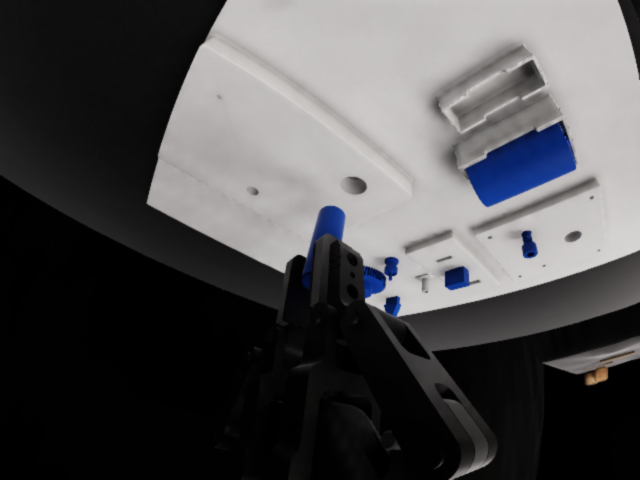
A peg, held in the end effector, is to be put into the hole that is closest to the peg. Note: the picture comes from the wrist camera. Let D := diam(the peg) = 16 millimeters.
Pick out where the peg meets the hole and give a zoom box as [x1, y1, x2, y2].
[290, 150, 400, 260]
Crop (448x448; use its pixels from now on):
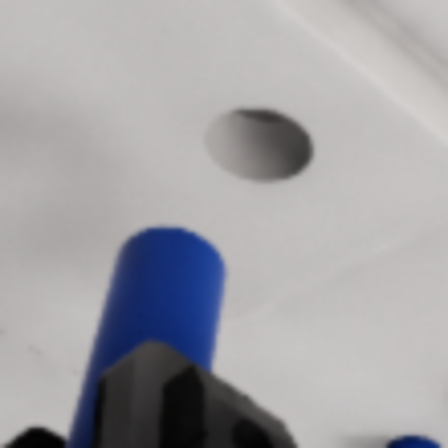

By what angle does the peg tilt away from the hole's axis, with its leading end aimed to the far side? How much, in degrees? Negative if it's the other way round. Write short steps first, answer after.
If it were straight, the peg would be seen about 55° from end-on
It's seen about 40° from end-on
Its back end leans 55 - 40 = 15° to the near side, so its leading end points to the far side
Answer: +15

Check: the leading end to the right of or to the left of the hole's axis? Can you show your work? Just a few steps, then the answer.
Leading end at (171,269), hole at (257,146)
Gap along the axis ≈ 24.8 mm
Pushed straight in, it lands at (195,142)
Its miss has a component of 62.3 px left
Scale that way ≈ 6.46 px/mm
Offset = 62.3 / 6.46 = 9.6 mm
Answer: left
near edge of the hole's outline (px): (265,109)
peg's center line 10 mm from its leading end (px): (161,315)
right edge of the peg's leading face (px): (226,278)
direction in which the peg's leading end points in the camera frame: [0.16, -0.69, 0.70]
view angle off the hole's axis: 48°
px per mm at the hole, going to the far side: 4.3
